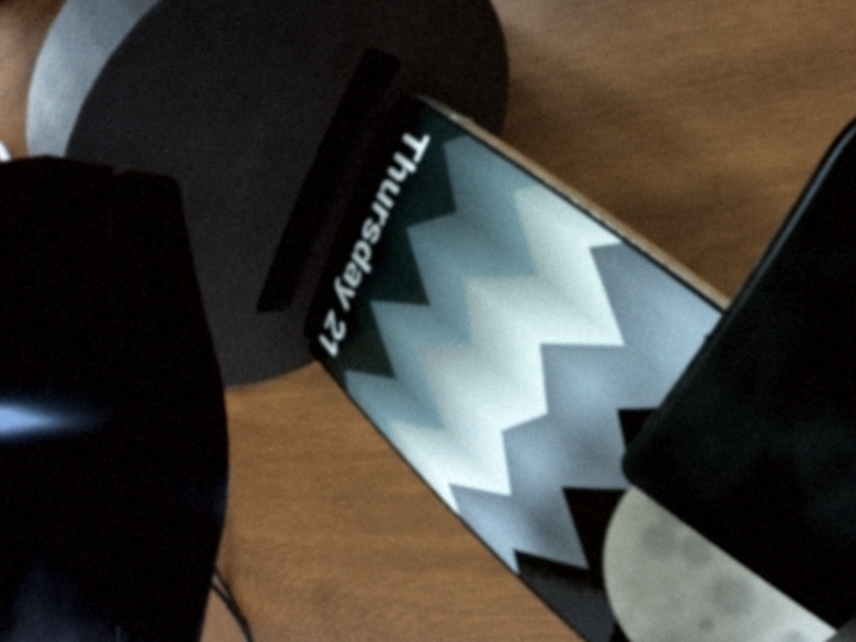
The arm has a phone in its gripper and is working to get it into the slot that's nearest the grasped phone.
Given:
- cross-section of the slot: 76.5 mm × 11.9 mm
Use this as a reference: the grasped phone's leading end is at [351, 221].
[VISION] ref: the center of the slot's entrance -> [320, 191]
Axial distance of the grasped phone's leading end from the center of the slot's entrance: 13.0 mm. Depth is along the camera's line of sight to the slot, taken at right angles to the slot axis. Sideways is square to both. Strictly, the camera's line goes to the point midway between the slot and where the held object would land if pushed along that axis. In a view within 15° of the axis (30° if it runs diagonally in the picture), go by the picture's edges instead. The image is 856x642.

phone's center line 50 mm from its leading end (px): [489, 349]
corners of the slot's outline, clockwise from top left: [368, 47], [402, 60], [288, 310], [254, 313]
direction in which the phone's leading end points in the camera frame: [-0.70, -0.59, 0.40]
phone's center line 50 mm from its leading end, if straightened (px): [490, 350]
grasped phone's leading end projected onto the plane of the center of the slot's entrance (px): [324, 195]
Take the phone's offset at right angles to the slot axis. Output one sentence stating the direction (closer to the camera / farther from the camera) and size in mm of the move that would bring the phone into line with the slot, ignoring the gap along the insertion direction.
Move it 2.2 mm closer to the camera.
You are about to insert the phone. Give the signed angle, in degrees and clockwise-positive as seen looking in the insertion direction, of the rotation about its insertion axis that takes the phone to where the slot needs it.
+2°
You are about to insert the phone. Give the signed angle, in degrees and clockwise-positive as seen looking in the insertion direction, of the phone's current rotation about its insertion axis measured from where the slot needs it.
-2°
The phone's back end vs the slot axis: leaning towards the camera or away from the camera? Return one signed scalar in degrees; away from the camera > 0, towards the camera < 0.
-1
